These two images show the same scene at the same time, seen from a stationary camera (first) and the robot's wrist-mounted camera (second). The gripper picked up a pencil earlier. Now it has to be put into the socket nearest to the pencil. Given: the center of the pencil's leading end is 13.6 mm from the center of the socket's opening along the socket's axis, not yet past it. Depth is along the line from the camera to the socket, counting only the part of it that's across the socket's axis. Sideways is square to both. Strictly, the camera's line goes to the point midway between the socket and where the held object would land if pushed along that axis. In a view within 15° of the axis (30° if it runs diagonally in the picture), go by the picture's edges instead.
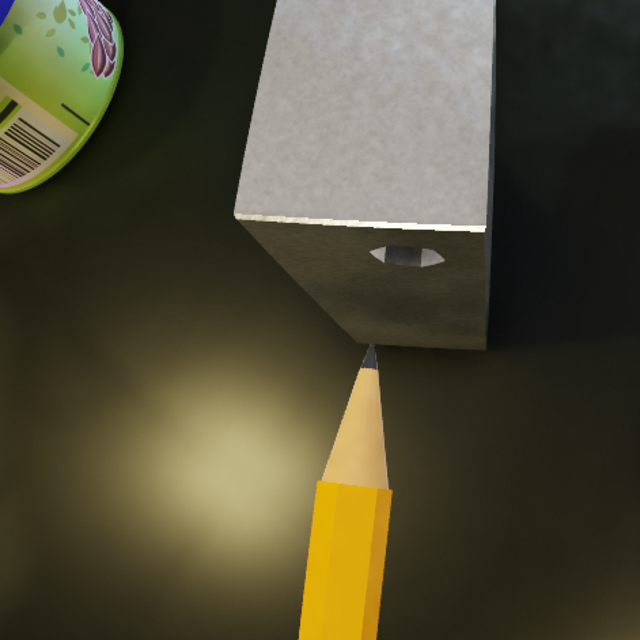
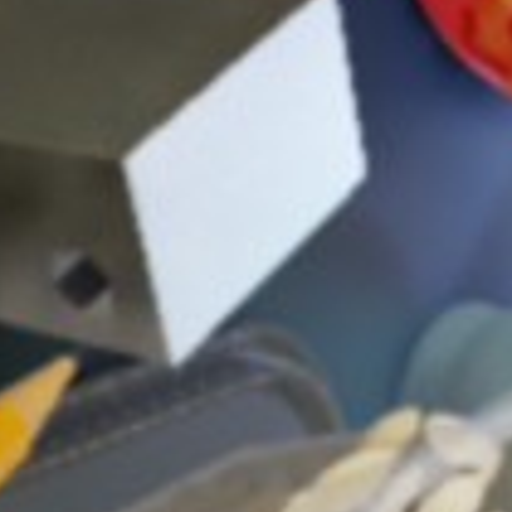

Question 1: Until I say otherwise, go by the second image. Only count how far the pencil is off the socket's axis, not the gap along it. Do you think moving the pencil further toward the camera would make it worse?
Yes
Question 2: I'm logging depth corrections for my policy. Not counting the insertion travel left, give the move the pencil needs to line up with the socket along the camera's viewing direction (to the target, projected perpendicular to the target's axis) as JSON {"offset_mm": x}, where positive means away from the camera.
{"offset_mm": 9.1}
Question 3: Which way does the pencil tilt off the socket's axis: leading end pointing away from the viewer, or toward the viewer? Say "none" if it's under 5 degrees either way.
none
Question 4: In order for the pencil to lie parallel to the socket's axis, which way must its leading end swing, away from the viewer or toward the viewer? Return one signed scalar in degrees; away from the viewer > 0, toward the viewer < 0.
-3
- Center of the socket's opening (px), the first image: [407, 256]
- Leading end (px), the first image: [372, 343]
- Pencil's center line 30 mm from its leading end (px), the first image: [340, 610]
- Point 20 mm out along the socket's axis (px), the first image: [395, 409]
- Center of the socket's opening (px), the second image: [81, 282]
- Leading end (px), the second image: [82, 349]
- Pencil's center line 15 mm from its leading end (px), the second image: [8, 422]
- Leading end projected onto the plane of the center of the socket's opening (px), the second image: [148, 287]
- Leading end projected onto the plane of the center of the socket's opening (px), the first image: [383, 229]
